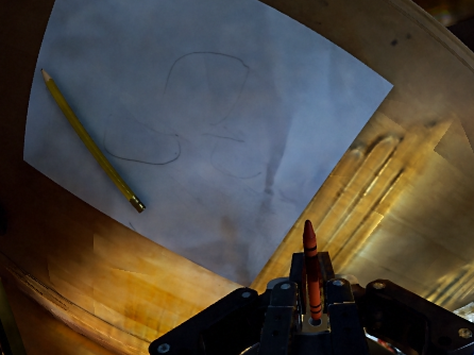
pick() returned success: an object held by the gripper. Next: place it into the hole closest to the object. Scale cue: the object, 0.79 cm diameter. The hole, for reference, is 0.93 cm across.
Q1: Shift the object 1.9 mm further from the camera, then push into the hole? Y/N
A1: No. Swing the object's rear end 8.3° to the right and 3.0° further from the camera, pivoting on its leading end. Then make that move, and push it straight in.
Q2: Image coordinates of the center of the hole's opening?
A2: [315, 321]
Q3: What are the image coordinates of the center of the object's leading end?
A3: [316, 316]
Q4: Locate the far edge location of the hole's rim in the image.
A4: [316, 316]
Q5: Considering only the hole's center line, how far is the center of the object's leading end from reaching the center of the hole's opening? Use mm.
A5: 8.9 mm
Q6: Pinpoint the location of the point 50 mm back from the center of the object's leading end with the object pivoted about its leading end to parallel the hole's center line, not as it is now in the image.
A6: [323, 266]
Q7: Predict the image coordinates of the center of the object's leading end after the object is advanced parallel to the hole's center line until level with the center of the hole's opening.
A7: [315, 323]
